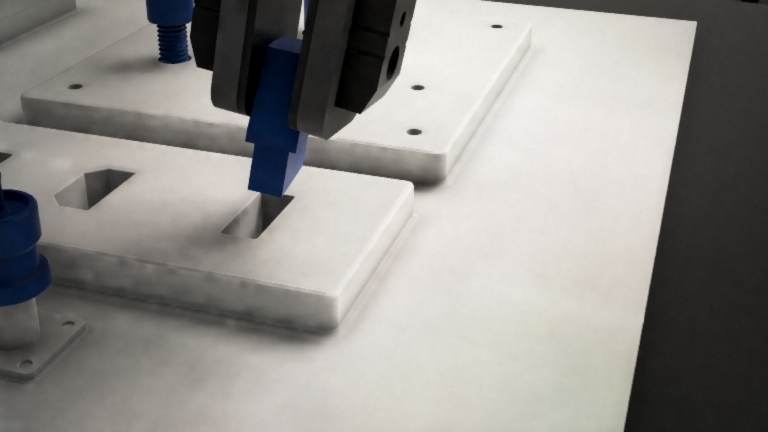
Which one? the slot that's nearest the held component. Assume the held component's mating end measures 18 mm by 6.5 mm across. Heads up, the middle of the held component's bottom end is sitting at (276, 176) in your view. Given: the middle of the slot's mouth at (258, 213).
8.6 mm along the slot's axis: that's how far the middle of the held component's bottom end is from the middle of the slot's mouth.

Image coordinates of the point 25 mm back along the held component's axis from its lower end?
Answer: (297, 51)
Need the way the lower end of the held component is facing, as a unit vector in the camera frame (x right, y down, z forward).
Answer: [-0.19, 0.90, 0.40]
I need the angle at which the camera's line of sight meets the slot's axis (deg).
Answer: 63.4 degrees
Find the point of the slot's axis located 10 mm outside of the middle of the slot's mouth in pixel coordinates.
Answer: (256, 167)
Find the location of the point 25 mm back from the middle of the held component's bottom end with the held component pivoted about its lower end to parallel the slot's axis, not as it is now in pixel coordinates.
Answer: (272, 50)
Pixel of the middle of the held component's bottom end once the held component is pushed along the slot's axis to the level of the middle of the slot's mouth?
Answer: (277, 217)
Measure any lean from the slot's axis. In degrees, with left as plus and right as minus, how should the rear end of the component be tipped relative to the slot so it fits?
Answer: +10.4°
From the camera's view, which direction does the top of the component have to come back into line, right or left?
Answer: Left
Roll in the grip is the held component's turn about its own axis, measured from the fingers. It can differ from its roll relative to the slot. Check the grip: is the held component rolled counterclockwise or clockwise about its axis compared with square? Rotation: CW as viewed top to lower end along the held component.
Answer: Counterclockwise
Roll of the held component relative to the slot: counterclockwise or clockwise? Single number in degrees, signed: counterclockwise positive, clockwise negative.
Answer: 8.6
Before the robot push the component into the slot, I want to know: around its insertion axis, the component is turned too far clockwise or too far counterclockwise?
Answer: Too far counterclockwise
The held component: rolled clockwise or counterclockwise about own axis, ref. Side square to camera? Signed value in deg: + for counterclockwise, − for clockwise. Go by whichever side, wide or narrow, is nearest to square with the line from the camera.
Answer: -10.6
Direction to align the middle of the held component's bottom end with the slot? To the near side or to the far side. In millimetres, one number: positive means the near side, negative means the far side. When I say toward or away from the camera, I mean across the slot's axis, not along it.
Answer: -1.8
